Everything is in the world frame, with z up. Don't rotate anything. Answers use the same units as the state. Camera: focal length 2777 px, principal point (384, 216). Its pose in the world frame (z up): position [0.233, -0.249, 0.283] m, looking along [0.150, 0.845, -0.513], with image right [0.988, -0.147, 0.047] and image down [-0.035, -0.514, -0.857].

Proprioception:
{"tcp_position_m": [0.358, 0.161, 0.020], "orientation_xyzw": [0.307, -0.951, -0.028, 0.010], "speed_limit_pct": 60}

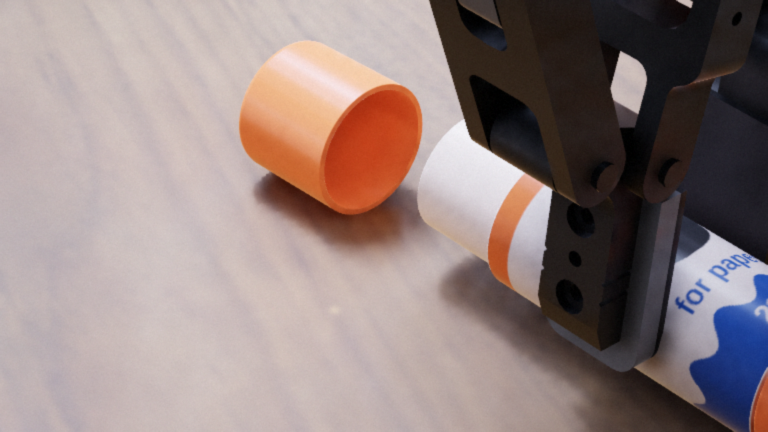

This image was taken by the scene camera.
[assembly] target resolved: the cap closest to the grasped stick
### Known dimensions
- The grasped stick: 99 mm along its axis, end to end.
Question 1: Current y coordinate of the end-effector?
0.161
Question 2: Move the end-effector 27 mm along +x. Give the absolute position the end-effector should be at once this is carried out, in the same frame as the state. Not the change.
[0.385, 0.161, 0.020]
